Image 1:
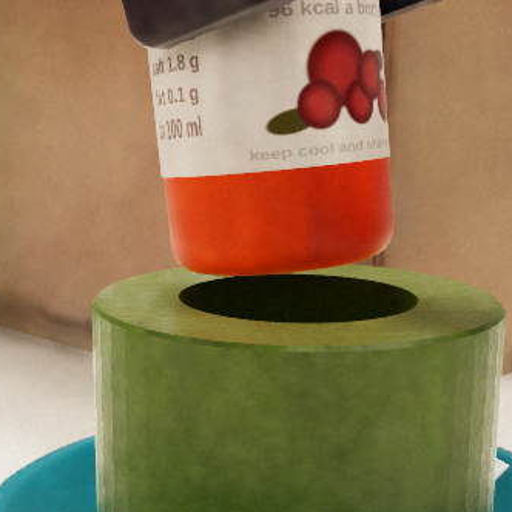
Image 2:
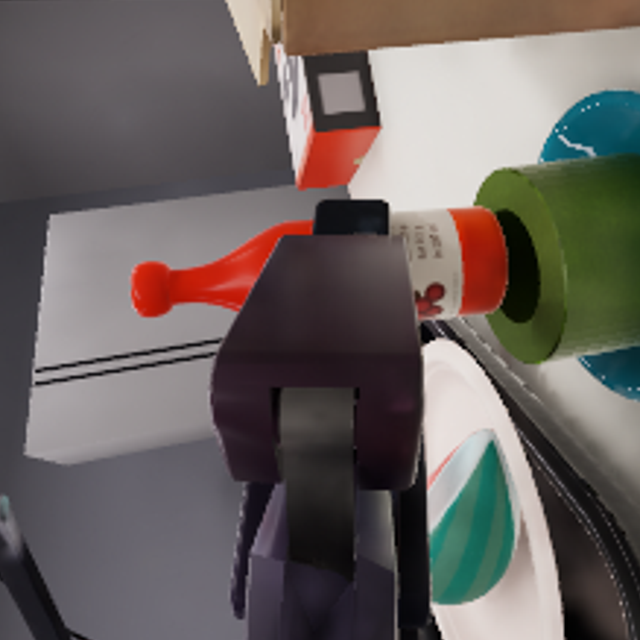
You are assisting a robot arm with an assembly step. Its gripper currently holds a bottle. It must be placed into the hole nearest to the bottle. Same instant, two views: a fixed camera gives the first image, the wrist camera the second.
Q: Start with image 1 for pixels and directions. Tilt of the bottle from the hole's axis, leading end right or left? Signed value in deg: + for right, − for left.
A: +6
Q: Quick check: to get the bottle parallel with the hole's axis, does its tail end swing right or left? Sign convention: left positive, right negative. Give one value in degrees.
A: -6
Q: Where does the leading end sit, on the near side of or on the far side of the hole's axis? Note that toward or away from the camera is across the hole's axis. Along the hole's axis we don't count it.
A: Far side
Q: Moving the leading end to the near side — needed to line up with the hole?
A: Yes
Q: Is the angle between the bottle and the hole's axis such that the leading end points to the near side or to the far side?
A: Near side
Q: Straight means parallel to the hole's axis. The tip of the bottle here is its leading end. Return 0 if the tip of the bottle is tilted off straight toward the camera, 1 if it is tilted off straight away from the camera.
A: 0
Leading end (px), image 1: (284, 261)
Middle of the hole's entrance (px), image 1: (298, 295)
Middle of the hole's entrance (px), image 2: (509, 266)
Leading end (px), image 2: (491, 258)
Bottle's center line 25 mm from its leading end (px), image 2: (413, 265)
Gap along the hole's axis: 4.7 mm
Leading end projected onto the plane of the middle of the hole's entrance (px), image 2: (505, 256)
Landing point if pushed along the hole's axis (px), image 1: (283, 291)
